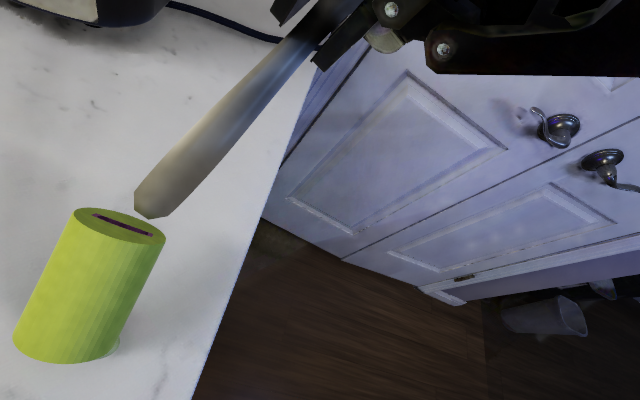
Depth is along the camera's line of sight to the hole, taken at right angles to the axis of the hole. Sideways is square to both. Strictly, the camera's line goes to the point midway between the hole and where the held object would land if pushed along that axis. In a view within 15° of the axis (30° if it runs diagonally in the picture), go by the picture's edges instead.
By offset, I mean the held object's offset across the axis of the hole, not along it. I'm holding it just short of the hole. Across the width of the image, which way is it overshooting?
To the right.
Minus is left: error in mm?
4 mm
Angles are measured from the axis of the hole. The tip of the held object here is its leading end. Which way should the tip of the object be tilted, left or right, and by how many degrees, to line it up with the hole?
Right, 15 degrees
